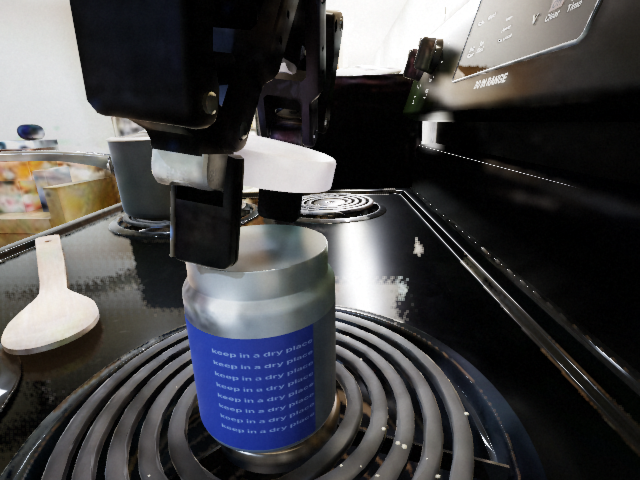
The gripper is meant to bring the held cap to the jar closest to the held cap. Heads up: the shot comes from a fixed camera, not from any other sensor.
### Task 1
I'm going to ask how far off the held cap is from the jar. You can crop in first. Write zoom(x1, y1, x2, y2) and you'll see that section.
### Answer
zoom(160, 60, 420, 320)
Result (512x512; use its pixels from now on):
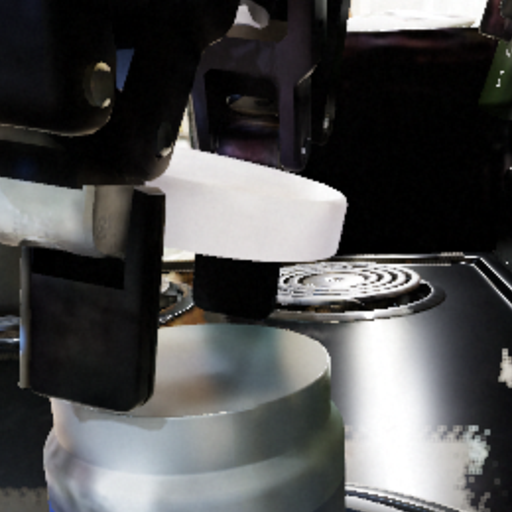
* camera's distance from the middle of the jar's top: 14.9 cm
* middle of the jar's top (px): (193, 360)
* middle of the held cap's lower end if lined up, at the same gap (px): (180, 221)
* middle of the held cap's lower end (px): (182, 217)
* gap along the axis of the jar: 29.1 mm
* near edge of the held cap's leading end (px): (183, 251)
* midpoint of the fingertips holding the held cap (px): (173, 370)
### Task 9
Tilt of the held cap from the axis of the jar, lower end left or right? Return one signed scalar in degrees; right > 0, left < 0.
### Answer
-14
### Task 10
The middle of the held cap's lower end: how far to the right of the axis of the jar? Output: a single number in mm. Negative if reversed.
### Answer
0.4
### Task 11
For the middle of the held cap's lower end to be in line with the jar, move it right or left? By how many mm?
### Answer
left, 0.4 mm
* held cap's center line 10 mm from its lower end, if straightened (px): (177, 167)
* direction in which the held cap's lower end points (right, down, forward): [-0.21, 0.93, 0.31]
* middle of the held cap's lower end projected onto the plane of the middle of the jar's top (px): (194, 350)
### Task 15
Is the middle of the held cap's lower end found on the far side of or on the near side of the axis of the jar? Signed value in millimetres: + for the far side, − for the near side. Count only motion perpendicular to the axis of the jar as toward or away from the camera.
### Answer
6.7
